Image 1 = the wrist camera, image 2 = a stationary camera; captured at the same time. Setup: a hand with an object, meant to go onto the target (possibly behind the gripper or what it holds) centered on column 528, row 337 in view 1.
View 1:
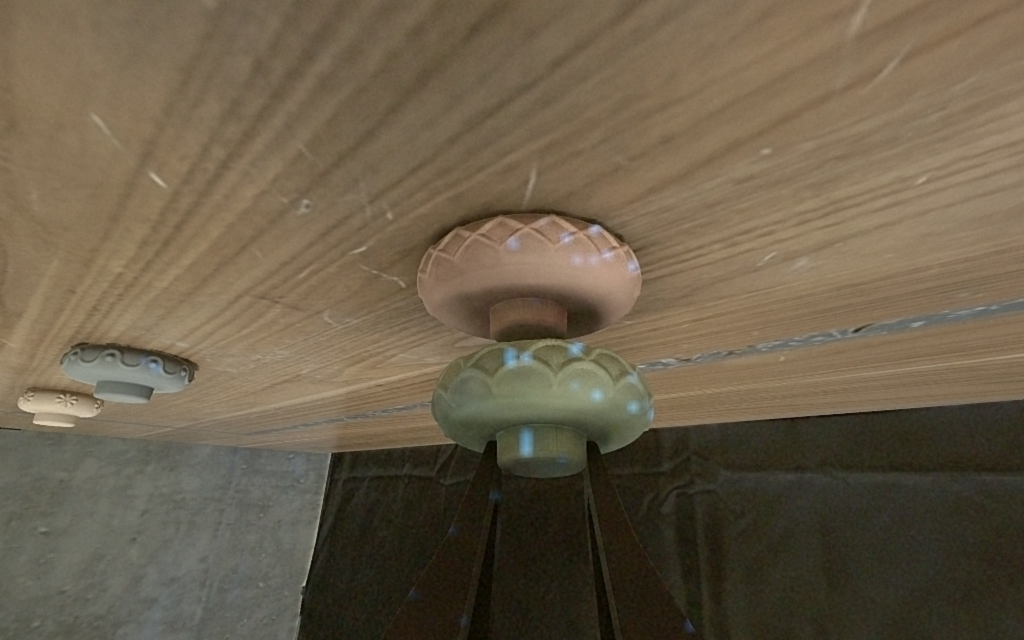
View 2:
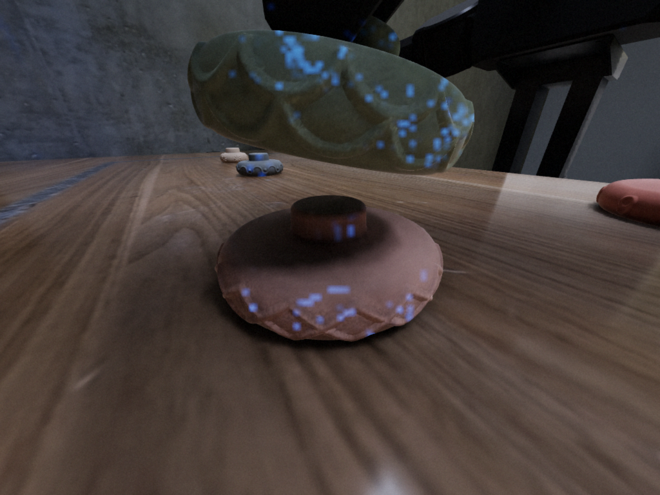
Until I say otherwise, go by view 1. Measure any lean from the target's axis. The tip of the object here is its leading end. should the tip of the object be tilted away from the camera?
no
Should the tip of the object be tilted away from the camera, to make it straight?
No
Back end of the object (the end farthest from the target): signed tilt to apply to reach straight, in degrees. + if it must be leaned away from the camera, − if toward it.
10.8°
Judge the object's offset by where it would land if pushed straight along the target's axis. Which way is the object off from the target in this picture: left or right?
right
